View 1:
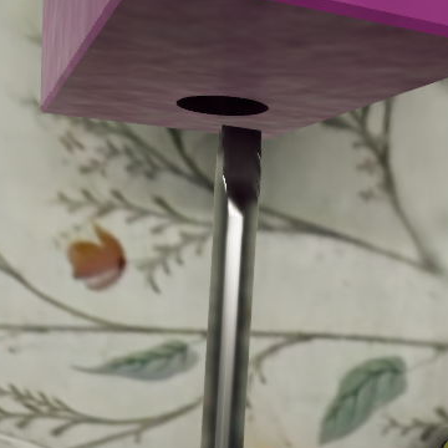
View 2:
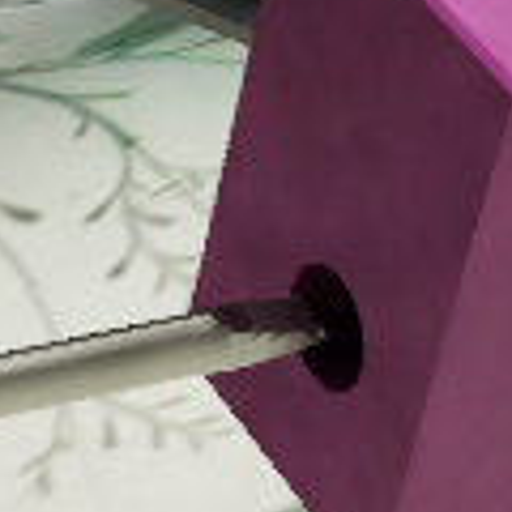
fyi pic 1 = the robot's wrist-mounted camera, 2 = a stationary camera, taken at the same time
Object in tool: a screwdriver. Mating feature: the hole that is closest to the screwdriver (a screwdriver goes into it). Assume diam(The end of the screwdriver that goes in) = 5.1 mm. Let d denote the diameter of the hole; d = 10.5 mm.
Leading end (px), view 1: (240, 128)
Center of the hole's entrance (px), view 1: (222, 106)
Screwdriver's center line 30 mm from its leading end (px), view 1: (225, 398)
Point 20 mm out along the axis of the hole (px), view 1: (216, 282)
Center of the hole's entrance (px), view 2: (326, 327)
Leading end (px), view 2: (312, 318)
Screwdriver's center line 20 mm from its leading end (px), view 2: (84, 367)
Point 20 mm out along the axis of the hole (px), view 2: (105, 382)
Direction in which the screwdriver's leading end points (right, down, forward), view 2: [0.89, -0.15, 0.43]
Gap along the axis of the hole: 2.7 mm
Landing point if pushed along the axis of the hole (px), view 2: (341, 311)
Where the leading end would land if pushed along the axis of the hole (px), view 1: (241, 103)

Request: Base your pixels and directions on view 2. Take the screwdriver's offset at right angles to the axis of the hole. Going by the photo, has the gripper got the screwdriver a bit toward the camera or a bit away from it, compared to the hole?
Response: A bit toward the camera, 2.9 mm.

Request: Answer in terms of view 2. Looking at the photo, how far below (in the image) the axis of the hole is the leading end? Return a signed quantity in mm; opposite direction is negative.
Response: -1.0

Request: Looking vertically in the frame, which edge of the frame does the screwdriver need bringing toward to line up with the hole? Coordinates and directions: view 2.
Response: The bottom edge

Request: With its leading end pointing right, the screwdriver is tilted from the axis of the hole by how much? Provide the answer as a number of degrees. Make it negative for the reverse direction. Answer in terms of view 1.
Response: 1
